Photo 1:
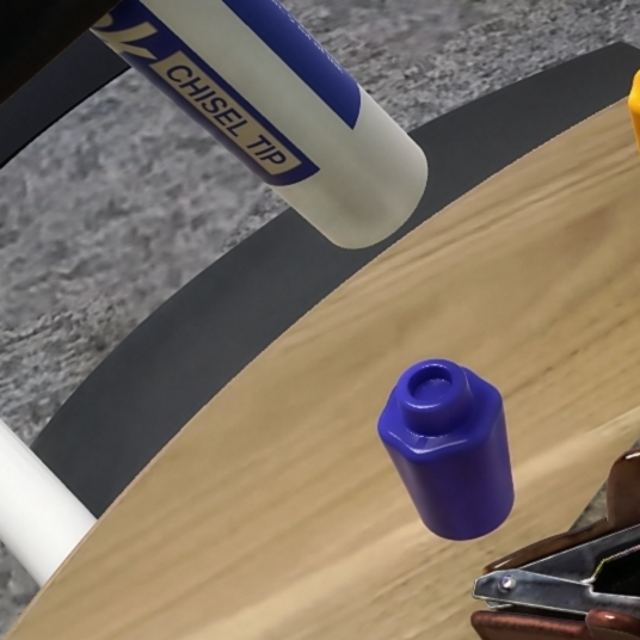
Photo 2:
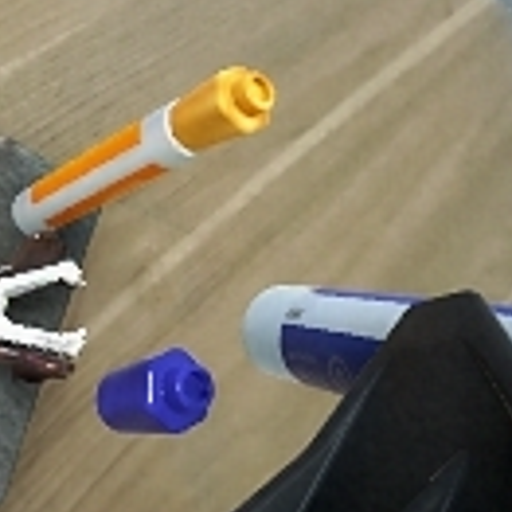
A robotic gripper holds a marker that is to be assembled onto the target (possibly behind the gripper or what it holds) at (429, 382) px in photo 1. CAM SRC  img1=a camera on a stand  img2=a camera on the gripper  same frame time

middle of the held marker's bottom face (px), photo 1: (374, 194)
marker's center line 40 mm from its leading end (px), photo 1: (186, 14)
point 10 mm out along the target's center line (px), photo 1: (415, 335)
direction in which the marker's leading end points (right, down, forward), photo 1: [0.58, 0.40, 0.71]
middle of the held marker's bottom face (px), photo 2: (282, 330)
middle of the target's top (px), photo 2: (196, 387)
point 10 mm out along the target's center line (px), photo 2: (226, 381)
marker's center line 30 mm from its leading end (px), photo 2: (365, 346)
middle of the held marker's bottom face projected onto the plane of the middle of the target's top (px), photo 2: (184, 354)
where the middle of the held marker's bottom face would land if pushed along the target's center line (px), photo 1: (421, 348)

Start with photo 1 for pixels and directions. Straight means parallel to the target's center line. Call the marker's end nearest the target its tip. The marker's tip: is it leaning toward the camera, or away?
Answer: away

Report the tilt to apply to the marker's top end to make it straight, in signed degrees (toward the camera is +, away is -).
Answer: -6.6°

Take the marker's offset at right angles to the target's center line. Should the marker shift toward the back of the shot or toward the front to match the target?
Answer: Toward the front

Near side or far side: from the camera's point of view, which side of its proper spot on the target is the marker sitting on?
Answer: Far side

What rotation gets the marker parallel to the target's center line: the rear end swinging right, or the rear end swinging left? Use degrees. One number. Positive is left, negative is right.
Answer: -22.1

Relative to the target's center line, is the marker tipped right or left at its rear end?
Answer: left

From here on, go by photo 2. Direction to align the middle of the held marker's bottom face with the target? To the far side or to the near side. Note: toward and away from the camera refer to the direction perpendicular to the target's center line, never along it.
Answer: far side

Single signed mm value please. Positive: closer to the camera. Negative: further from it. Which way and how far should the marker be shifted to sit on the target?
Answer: -1.6

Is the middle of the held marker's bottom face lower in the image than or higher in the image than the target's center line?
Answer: higher

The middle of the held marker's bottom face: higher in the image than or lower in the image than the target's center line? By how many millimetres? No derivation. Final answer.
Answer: higher, 7.6 mm
